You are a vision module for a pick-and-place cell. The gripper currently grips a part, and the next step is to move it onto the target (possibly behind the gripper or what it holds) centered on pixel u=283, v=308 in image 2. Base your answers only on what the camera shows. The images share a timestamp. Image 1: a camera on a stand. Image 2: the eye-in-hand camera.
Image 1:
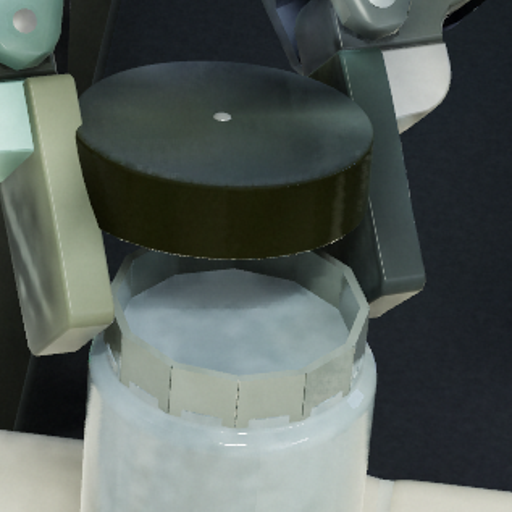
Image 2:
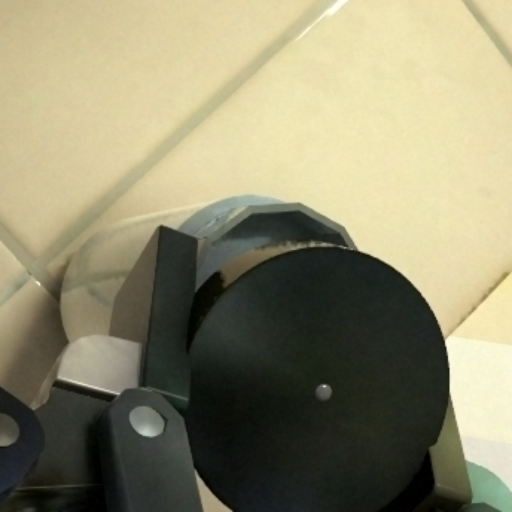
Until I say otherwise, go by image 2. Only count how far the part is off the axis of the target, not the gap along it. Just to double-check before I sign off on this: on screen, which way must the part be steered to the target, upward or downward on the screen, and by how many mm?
Upward, 10.7 mm
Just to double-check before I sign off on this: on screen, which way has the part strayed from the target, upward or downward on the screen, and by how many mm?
Downward, 10.7 mm
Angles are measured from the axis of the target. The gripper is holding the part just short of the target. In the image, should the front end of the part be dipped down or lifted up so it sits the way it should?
down
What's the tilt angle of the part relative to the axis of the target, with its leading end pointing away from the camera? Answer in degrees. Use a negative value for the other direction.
5
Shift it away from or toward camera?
Away
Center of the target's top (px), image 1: [238, 301]
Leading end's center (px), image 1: [217, 195]
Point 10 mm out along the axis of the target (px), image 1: [243, 245]
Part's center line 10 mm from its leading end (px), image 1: [221, 132]
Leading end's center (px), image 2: [295, 373]
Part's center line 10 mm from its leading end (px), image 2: [317, 388]
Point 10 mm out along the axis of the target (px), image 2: [309, 309]
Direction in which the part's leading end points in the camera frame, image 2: [-0.31, -0.05, 0.95]
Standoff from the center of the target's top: 11.5 mm
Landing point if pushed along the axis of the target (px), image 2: [265, 368]
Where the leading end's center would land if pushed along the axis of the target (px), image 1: [212, 258]
